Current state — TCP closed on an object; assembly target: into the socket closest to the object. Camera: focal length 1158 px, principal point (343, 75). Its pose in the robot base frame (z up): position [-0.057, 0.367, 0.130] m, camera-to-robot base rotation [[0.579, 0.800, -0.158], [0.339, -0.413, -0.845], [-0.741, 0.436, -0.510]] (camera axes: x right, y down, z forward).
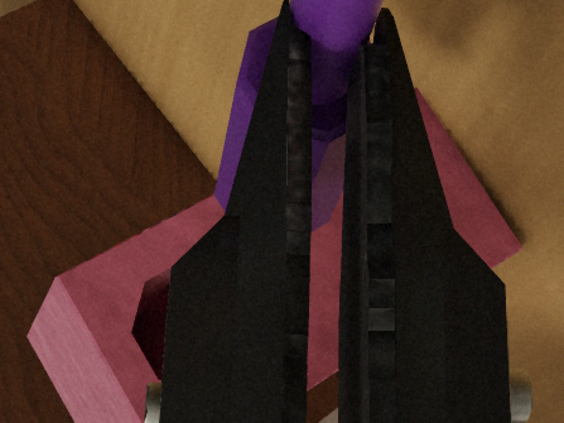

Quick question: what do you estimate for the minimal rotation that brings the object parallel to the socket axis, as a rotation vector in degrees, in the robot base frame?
[-7, 0, -7]

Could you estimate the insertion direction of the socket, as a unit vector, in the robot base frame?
[0.00, -1.00, 0.00]

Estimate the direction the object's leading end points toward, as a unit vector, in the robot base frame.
[0.13, -0.98, -0.12]

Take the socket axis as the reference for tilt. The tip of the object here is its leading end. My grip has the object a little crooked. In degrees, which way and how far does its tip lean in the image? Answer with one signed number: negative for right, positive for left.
-10°

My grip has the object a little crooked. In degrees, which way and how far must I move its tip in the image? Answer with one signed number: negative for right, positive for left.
10°

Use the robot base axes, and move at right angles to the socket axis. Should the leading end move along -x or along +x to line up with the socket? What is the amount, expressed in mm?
8.7 mm +x

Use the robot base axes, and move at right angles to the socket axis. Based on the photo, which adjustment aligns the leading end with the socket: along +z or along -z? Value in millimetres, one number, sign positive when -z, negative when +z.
-11.7

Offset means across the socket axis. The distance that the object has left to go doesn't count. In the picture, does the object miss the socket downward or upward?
It misses upward in the picture.

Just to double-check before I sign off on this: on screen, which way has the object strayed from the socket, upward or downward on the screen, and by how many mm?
Upward, 14.1 mm

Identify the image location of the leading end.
(275, 188)

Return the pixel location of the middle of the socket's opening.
(199, 323)

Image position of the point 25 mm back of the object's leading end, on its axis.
(297, 120)

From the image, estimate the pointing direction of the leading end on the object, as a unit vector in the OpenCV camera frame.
[-0.17, 0.46, 0.87]

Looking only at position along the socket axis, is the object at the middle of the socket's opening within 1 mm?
No

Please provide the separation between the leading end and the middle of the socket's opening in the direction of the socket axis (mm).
31.2

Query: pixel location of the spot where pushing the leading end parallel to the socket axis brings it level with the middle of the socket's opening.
(224, 246)

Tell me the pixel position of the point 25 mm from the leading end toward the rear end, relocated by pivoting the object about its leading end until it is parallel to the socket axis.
(328, 128)
